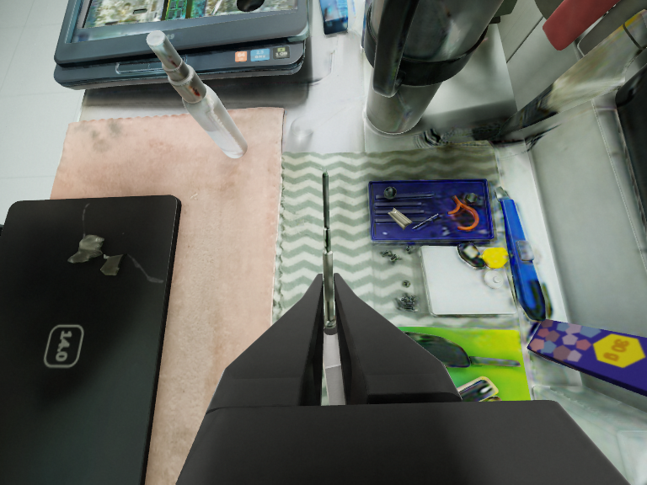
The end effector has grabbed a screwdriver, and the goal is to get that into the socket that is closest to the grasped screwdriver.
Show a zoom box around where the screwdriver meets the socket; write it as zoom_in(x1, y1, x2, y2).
zoom_in(290, 250, 400, 360)
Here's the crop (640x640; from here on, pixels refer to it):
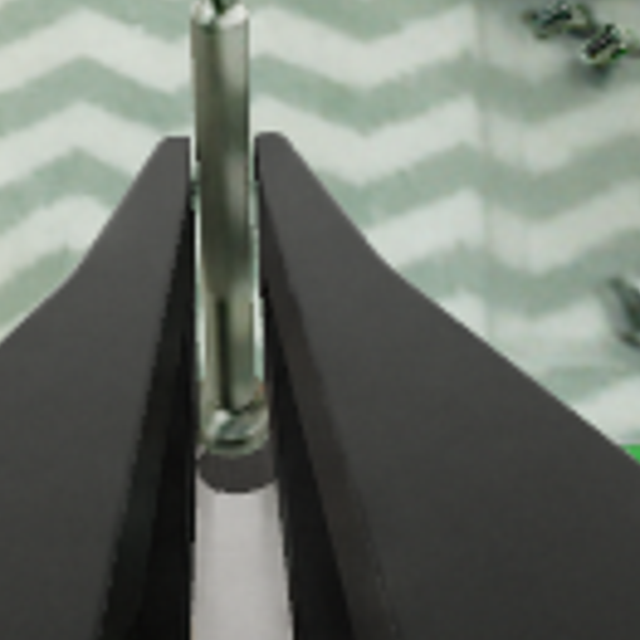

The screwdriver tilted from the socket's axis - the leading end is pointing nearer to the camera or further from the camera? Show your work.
If it were straight, the screwdriver would be seen about 56° from end-on
It's seen about 38° from end-on
Its tail end leans 56 - 38 = 18° nearer to the camera, so its leading end points further from the camera
Final answer: Further

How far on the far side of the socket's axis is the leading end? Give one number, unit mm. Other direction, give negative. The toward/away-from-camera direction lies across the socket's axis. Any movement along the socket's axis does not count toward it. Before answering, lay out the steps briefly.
Leading end at (231, 424), socket at (241, 463)
Gap along the axis ≈ 8.4 mm
Pushed straight in, it lands at (239, 485)
Its miss has a component of 21.7 px nearer to the camera
Scale that way ≈ 5.24 px/mm
Offset = 21.7 / 5.24 = 4.1 mm
Final answer: -4.1

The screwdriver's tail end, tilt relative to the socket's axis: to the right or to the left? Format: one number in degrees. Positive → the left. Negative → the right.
-4
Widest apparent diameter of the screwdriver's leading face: 83 px
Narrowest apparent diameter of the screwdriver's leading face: 71 px
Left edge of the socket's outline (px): (196, 469)
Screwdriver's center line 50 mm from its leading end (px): (221, 90)
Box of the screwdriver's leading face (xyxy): [190, 389, 273, 461]
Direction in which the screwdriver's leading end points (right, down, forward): [0.04, 0.87, 0.49]
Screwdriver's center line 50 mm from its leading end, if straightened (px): (182, 28)
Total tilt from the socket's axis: 19°
